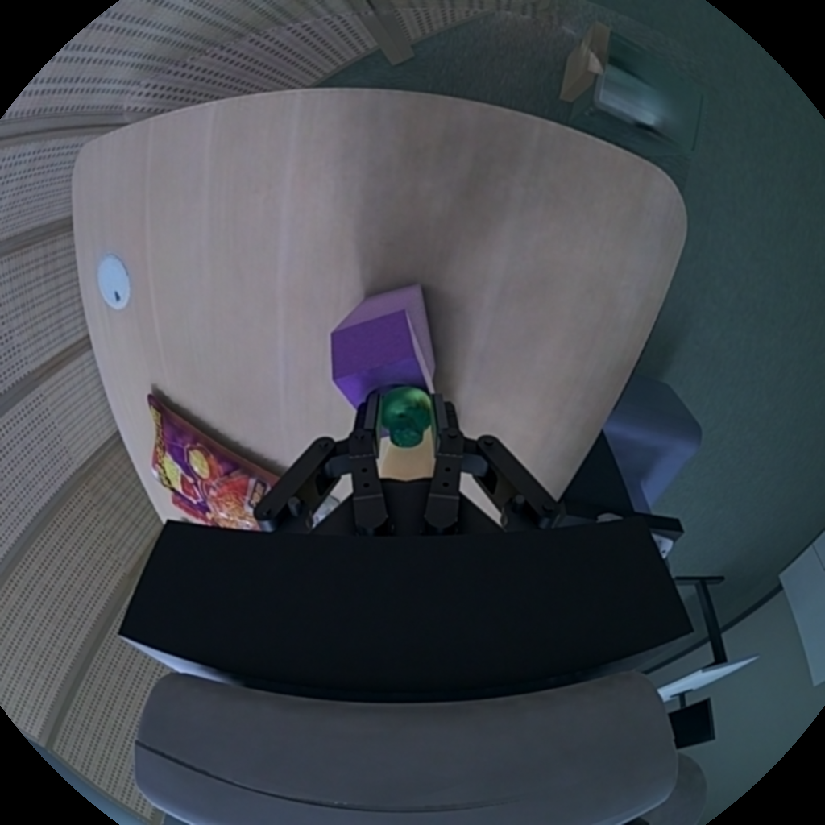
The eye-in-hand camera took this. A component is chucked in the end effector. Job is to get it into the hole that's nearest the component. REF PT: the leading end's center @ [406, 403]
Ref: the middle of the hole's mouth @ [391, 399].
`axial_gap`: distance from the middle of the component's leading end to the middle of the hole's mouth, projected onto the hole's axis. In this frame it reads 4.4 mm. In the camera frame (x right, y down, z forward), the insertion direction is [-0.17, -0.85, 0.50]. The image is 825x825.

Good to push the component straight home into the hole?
Not yet. Swing the component's back end 7.4° to the right and 10.7° away from the viewer, pivoting on its leading end. Move the component 0.009 m to the left. Then slide it straight in.
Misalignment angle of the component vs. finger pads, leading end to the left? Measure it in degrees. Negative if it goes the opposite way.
0.6
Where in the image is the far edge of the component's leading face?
[407, 418]
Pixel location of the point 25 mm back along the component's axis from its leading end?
[406, 434]
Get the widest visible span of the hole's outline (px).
53 px
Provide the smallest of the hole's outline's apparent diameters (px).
28 px
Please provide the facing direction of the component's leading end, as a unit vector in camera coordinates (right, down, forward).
[-0.03, -0.76, 0.65]
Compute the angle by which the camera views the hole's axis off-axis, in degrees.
57.4°
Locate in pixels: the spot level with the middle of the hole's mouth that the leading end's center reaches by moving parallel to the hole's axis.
[404, 397]
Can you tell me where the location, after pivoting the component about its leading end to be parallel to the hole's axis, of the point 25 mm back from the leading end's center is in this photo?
[412, 437]
